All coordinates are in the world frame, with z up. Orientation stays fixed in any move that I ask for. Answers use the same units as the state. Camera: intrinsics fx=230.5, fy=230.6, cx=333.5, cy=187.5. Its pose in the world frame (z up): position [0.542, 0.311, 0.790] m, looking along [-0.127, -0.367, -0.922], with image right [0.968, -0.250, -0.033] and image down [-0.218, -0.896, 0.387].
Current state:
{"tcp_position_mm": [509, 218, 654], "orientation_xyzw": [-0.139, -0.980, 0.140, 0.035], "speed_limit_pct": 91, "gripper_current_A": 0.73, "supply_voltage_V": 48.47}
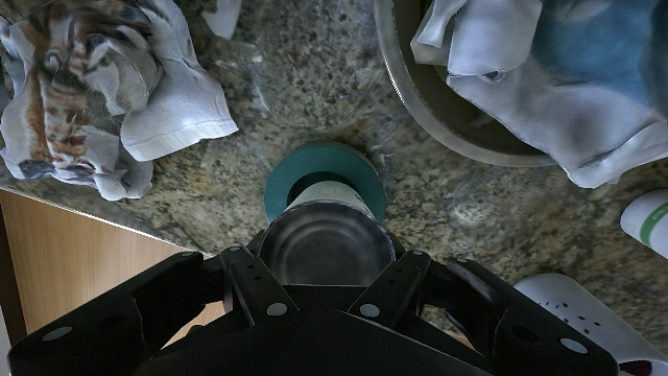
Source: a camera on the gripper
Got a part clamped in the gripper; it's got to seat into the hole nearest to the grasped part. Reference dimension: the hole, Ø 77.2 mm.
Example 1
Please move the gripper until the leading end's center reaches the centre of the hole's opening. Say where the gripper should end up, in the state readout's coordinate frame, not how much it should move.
[504, 226, 643]
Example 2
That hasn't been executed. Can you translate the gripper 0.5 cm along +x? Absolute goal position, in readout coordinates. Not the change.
[514, 218, 654]
